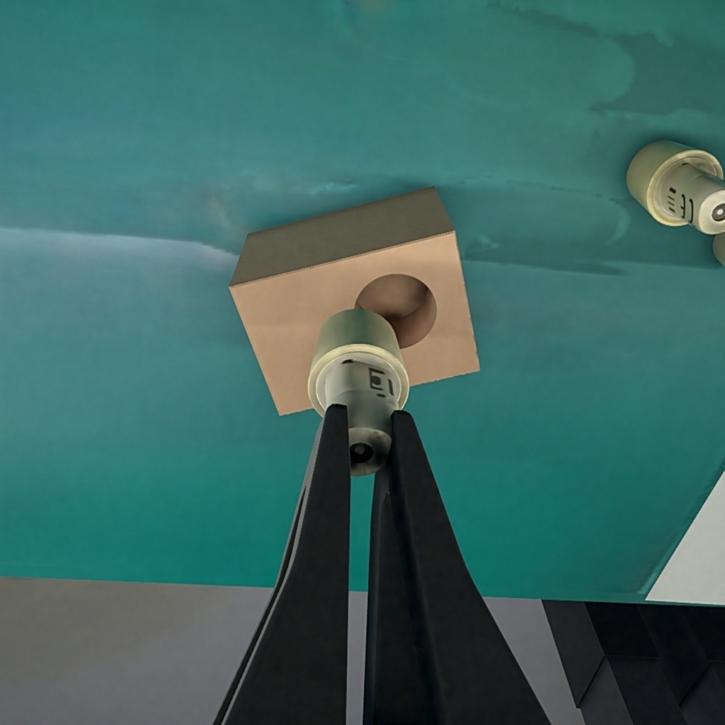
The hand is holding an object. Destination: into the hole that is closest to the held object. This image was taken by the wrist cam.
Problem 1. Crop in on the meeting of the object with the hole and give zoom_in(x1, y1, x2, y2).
zoom_in(190, 150, 570, 530)
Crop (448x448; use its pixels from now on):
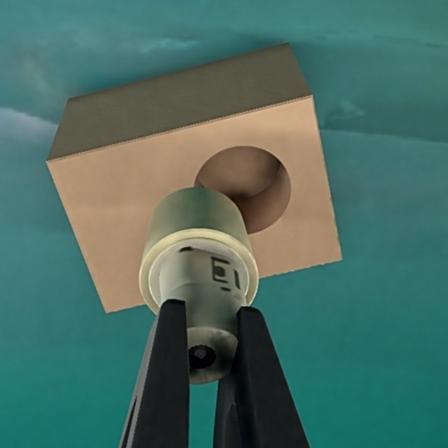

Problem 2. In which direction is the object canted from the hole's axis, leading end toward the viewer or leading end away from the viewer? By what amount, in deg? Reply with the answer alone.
Toward, 1°

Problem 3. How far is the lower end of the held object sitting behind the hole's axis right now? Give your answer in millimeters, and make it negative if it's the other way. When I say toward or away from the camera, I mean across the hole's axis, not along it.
-5.6

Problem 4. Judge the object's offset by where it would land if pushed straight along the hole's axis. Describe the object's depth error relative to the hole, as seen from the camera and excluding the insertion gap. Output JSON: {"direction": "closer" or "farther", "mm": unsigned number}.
{"direction": "closer", "mm": 5.6}

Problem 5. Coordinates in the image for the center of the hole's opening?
[242, 191]

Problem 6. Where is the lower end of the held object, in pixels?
[196, 229]

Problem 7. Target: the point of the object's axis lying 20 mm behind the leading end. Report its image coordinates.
[199, 283]

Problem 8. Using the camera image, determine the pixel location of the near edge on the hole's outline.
[238, 145]

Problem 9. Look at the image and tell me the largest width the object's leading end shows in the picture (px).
95 px

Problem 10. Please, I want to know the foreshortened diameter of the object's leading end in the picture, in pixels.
83 px

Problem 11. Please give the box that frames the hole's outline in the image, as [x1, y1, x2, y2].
[193, 145, 291, 234]

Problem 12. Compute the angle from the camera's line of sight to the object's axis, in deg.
30°

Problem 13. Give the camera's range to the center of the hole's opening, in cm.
18.0 cm

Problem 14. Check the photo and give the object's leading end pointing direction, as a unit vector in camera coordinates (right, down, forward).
[-0.03, -0.53, 0.85]

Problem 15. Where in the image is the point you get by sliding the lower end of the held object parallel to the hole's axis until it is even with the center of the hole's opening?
[193, 176]

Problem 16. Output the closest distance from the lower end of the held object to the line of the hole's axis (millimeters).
12.4 mm
